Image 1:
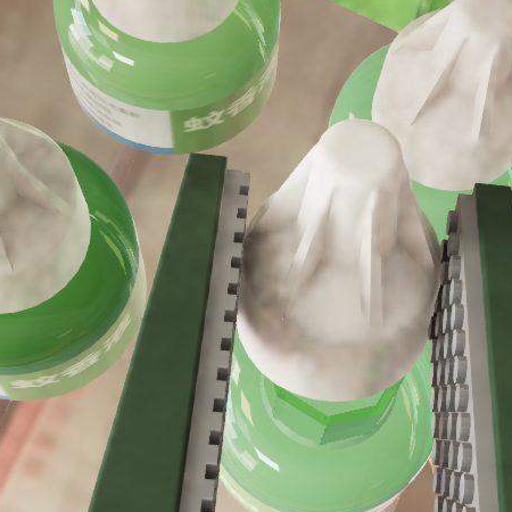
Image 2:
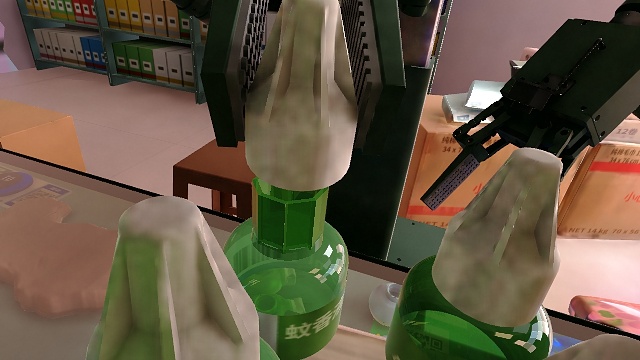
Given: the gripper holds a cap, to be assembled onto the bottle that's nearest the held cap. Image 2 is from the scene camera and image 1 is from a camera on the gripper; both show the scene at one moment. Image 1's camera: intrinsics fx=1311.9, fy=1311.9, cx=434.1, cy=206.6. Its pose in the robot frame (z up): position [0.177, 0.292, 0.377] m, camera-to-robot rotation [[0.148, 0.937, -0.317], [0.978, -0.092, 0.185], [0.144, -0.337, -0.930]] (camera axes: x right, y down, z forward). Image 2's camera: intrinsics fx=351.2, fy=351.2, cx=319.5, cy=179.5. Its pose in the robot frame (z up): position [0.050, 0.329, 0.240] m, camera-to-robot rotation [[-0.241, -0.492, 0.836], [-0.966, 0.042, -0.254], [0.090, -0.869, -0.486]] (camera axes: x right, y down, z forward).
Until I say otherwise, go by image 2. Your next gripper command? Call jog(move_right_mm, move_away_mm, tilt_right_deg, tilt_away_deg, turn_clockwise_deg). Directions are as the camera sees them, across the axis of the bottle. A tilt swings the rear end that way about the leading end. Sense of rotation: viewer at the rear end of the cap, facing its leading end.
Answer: jog(-1.7, 3.0, -1, 14, 0)
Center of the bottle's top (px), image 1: [338, 353]
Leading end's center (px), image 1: [333, 313]
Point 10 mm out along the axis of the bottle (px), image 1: [344, 336]
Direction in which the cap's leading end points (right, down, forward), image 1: [-0.14, 0.55, 0.82]
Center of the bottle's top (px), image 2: [290, 183]
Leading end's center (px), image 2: [298, 155]
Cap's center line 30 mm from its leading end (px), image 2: [308, 41]
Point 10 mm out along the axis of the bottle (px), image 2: [292, 151]
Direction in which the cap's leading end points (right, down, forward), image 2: [-0.11, 0.73, 0.68]
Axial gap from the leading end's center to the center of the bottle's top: 10.3 mm
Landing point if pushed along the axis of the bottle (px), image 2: [296, 189]
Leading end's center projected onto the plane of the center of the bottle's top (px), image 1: [328, 332]
